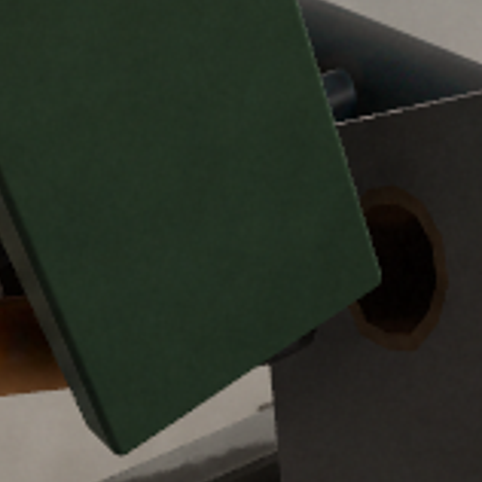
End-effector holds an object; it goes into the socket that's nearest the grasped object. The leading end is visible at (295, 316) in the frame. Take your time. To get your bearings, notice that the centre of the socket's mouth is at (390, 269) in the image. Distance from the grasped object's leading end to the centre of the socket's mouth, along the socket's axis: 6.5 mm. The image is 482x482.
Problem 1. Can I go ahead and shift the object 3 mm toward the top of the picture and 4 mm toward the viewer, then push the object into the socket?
Yes. It's already straight, so go ahead.
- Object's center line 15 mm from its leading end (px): (127, 332)
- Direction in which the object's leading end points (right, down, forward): [0.84, -0.02, 0.54]
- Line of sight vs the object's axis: 56.7 degrees
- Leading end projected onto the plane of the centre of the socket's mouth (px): (363, 309)
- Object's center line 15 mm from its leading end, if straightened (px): (127, 333)
